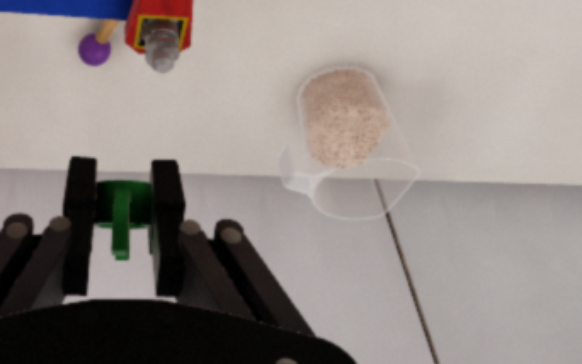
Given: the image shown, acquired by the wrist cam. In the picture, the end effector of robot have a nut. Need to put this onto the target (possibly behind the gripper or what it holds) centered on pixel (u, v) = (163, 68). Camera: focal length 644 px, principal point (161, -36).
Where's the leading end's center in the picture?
(123, 184)
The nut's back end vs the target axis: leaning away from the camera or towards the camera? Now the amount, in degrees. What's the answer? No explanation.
away, 24 deg
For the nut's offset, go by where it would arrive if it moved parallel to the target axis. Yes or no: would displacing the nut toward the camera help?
Yes
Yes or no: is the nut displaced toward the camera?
No
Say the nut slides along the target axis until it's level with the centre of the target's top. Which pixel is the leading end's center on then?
(125, 95)
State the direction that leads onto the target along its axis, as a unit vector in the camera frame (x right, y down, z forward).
[-0.03, -0.63, 0.78]
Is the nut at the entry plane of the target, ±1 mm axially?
no
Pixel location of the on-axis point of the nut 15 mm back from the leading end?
(121, 242)
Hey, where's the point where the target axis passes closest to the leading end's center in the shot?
(166, 157)
